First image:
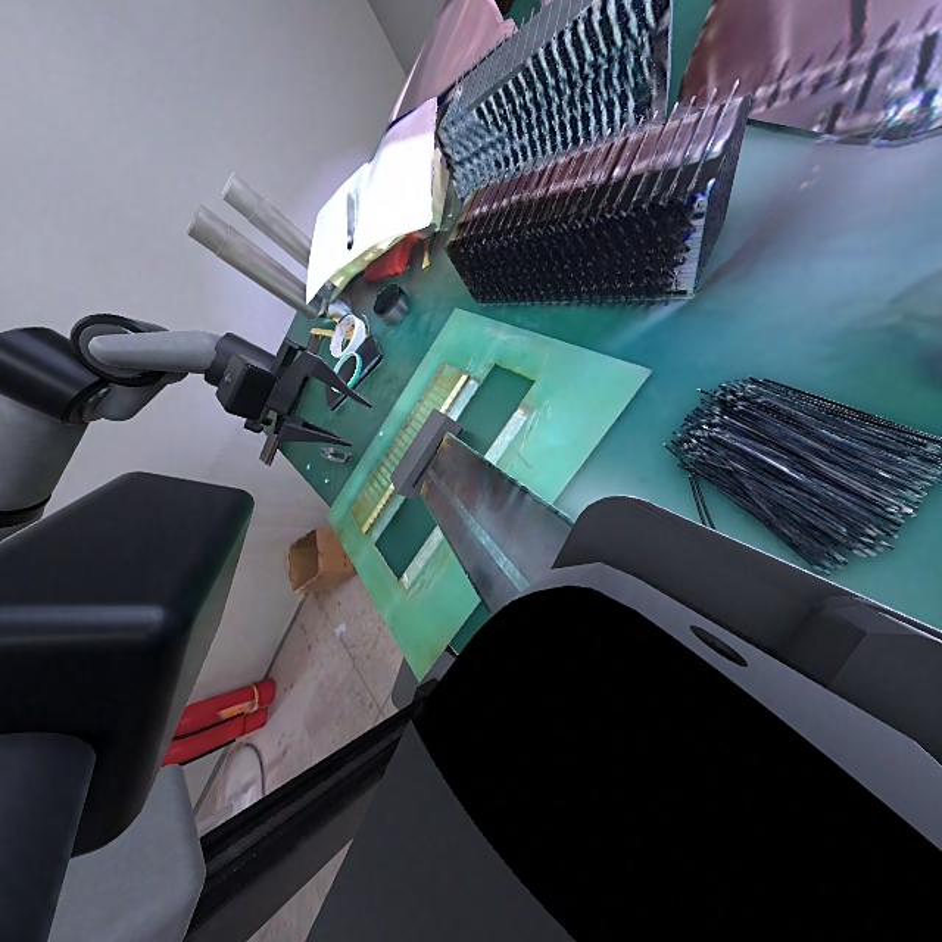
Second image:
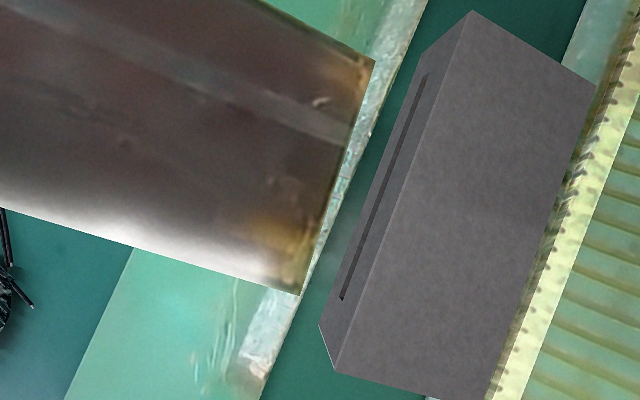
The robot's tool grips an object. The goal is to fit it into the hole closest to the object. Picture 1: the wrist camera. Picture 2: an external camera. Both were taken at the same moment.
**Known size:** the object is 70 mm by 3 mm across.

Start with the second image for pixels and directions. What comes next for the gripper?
Twist the object 10 degrees clockwise, as seen from its tail end. Shift the object 1 mm up in the image and 2 mm farther from the camera. Then push it straight in.
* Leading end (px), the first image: (433, 463)
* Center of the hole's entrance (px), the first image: (430, 460)
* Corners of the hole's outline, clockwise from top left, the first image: (447, 431), (449, 433), (414, 488), (411, 487)
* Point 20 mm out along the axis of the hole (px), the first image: (436, 467)
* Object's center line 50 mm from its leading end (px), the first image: (450, 482)
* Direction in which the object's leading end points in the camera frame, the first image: [-0.40, -0.35, 0.85]
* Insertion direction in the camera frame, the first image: [-0.42, -0.37, 0.83]
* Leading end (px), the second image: (340, 169)
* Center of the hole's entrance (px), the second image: (384, 185)
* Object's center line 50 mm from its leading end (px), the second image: (152, 89)
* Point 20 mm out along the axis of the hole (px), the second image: (321, 158)
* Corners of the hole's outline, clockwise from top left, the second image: (422, 76), (430, 71), (342, 301), (338, 296)
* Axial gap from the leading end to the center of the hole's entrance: 14 mm
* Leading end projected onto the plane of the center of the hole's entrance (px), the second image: (384, 188)
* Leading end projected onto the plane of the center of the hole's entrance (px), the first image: (429, 458)
